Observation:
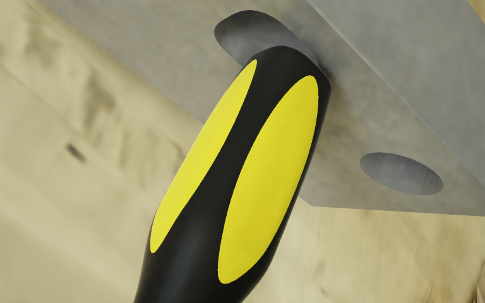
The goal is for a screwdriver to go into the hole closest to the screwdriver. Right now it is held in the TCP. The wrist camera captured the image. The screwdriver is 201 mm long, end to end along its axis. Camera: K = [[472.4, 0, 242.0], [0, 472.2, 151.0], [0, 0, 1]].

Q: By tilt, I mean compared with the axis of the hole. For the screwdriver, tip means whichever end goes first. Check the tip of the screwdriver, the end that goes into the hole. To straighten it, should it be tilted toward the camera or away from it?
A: Toward the camera
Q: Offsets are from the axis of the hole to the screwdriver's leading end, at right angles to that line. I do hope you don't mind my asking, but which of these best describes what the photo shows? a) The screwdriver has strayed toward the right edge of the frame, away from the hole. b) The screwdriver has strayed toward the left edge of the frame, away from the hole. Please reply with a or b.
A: a
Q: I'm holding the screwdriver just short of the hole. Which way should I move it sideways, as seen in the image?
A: Left.
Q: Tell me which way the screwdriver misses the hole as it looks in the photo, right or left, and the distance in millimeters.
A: Right, 9.1 millimeters
